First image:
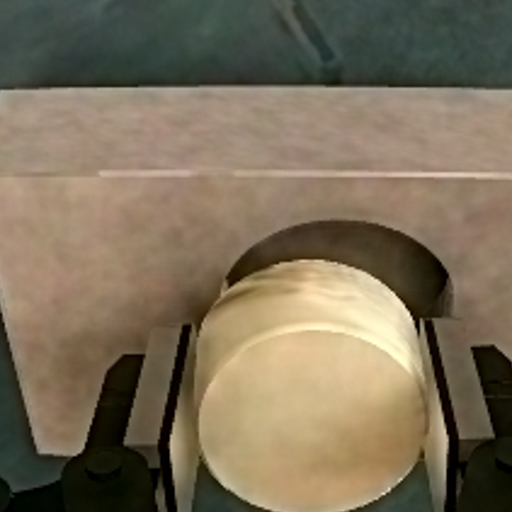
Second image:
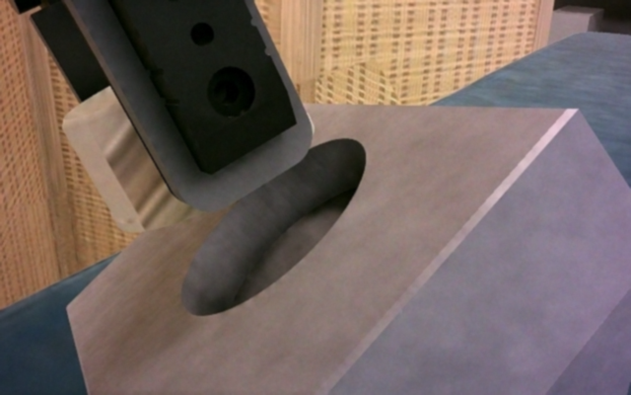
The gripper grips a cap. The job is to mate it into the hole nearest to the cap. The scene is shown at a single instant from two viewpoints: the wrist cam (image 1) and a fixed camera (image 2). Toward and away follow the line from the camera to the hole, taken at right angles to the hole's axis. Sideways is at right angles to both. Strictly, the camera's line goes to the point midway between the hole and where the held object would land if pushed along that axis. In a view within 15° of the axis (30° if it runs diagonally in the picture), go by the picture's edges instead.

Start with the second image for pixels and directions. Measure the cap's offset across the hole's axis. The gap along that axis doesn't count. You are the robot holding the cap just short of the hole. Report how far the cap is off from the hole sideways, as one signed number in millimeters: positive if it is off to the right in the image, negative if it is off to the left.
-0.9 mm

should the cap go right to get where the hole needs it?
yes

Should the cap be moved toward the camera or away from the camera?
toward the camera

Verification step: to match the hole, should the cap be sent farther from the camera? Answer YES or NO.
NO

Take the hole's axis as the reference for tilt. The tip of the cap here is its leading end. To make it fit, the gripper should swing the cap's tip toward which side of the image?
Right

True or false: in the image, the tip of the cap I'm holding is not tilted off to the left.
False
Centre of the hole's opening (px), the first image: (337, 310)
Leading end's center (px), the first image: (307, 361)
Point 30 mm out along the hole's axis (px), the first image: (339, 441)
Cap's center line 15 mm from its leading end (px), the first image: (310, 410)
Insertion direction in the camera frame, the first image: [0.03, -0.69, 0.72]
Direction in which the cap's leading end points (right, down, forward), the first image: [-0.01, -0.48, 0.87]
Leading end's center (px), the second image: (215, 171)
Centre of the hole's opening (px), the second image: (269, 221)
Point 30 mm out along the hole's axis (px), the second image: (150, 94)
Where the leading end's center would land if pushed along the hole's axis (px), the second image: (259, 217)
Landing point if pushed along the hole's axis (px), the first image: (308, 311)

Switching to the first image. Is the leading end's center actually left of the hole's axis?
Yes

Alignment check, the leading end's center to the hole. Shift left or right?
Right
